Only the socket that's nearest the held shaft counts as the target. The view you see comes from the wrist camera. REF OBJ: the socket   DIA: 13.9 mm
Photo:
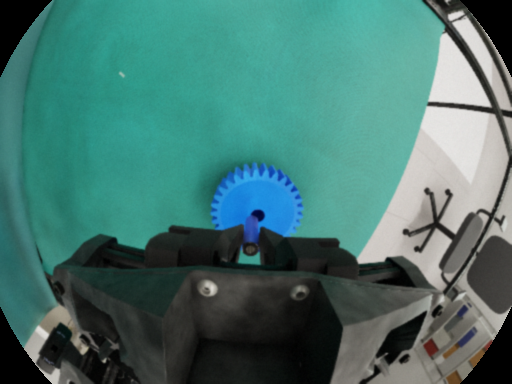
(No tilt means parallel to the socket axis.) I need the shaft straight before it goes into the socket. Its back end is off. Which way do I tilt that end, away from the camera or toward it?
Away from the camera.
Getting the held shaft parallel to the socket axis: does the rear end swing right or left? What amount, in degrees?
Right, 2.3 degrees
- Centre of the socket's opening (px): (257, 215)
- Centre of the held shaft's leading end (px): (251, 221)
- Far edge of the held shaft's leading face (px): (252, 226)
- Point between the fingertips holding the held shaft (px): (250, 237)
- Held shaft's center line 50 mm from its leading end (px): (250, 247)
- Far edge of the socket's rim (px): (258, 221)
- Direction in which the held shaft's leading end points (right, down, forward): [0.00, -0.23, 0.97]
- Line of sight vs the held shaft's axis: 22.0 degrees
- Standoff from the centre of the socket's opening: 14.6 mm
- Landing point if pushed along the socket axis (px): (251, 214)
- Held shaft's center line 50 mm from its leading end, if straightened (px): (254, 254)
